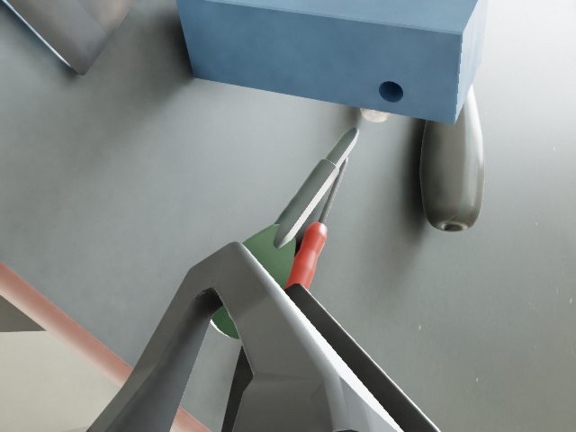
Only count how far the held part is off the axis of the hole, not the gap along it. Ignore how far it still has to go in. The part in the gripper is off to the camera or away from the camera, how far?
Away from the camera, 6 mm.
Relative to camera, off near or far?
Far
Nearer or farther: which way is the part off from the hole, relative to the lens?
Farther
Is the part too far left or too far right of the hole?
left
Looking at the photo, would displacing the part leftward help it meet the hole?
No
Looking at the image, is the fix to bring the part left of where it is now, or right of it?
The fix is to bring it right.
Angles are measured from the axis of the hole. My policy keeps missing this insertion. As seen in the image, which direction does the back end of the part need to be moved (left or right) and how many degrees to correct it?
Right, 6.4 degrees
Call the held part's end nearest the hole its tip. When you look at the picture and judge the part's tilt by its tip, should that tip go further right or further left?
The tip should go further left.
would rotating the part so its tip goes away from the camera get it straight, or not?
yes
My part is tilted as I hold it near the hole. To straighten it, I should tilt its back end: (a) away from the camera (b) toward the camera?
b
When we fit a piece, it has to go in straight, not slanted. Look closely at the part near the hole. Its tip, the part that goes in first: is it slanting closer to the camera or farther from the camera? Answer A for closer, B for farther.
A
